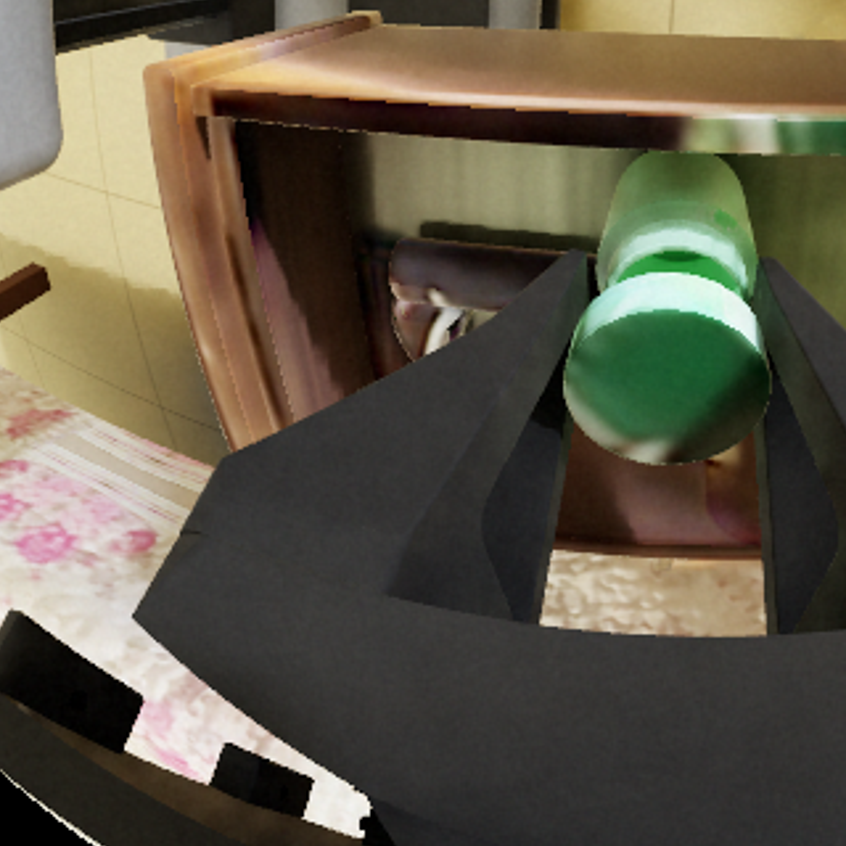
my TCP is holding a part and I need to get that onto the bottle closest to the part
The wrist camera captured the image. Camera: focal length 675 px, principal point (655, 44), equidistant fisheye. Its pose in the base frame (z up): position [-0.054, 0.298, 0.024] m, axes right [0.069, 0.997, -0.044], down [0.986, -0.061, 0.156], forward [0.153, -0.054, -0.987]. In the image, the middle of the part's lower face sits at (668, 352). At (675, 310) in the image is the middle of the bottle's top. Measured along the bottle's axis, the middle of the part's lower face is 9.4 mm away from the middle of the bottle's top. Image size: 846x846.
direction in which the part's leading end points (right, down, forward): [0.03, -0.15, 0.99]
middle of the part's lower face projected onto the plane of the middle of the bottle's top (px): (669, 320)
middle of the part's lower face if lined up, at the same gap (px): (674, 341)
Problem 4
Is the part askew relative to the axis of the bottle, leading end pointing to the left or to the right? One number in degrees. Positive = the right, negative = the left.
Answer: -1
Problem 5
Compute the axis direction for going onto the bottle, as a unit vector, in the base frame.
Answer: [0.00, 0.00, -1.00]
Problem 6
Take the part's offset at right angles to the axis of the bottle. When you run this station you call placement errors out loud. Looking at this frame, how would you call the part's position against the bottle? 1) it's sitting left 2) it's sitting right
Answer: 1
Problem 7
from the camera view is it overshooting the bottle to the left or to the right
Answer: to the left
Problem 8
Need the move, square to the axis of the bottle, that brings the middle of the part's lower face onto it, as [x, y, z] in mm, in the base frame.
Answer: [-2.0, 1.1, 0.0]
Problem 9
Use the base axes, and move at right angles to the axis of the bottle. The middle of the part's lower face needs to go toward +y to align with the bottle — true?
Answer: yes
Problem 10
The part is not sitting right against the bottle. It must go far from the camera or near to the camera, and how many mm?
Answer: Near to the camera, by 2.1 mm.
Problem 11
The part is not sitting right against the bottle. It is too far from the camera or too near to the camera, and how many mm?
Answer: Too far from the camera, by 2.1 mm.
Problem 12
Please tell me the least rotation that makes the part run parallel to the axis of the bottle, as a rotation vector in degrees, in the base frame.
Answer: [1, 0, 0]
